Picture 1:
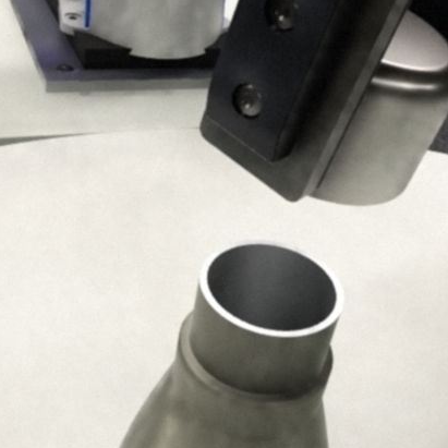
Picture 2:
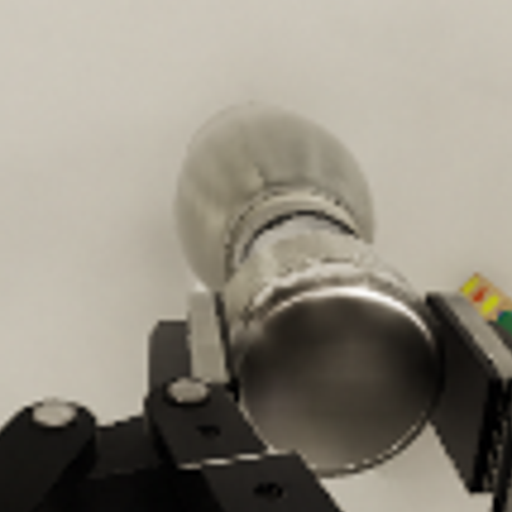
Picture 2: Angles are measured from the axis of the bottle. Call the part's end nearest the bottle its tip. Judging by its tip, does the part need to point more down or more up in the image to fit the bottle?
down
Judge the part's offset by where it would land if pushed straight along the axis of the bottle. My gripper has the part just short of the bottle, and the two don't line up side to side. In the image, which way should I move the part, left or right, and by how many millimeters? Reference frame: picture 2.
Right, 2.2 mm
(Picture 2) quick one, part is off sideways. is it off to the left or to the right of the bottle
to the left
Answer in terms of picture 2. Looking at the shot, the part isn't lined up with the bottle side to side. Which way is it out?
Left
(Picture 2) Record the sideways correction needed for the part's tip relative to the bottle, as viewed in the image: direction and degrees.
Right, 4°
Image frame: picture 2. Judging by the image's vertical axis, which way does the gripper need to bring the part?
Up
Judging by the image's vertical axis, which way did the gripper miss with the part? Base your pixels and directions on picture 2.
Down
